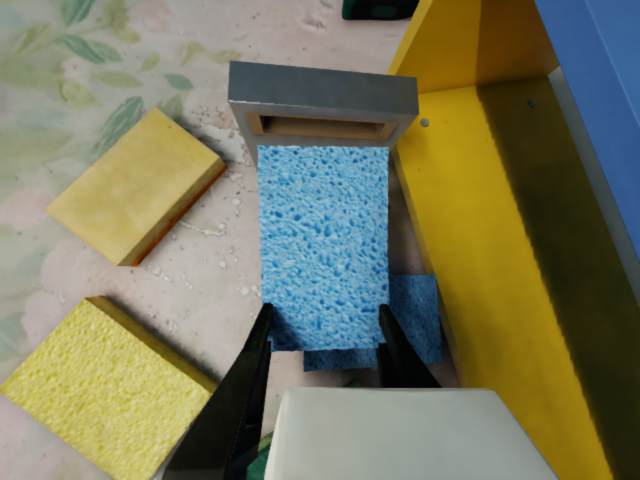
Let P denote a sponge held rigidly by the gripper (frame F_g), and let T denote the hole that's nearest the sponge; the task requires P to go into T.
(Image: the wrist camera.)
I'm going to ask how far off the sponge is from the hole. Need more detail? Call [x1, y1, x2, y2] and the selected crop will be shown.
[180, 80, 540, 440]
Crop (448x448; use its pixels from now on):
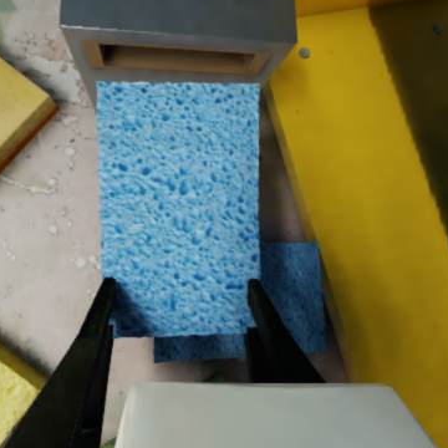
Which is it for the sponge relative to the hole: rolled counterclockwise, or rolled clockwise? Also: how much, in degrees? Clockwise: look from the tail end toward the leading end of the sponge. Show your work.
Across its leading end, its midline runs from [99, 87] to [254, 87]
Matched to the hole, that would run from [98, 85] to [252, 89]
So it's rolled about 4° counterclockwise
Answer: 4 degrees counterclockwise
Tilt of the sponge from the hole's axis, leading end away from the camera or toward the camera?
Toward
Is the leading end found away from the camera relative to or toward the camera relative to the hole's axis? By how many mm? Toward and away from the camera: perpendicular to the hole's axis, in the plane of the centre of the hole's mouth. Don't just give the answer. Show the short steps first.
Leading end at [177, 87], hole at [177, 60]
Gap along the axis ≈ 17.5 mm
Pushed straight in, it lands at [177, 55]
Its miss has a component of 5.1 px toward the camera
Scale that way ≈ 1.29 px/mm
Offset = 5.1 / 1.29 = 4.0 mm
Answer: 4.0 mm toward
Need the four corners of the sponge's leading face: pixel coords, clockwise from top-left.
[95, 80], [259, 80], [249, 93], [103, 93]
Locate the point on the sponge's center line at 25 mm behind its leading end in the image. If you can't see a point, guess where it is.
[178, 138]
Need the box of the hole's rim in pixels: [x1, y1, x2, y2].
[98, 43, 256, 74]
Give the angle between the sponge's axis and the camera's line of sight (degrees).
69
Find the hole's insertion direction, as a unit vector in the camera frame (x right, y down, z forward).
[-0.01, -0.99, 0.13]
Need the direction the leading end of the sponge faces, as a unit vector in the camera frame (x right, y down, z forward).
[-0.02, -1.00, -0.02]
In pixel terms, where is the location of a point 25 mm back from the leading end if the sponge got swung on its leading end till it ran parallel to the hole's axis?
[178, 136]
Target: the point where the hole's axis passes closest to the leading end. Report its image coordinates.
[178, 91]
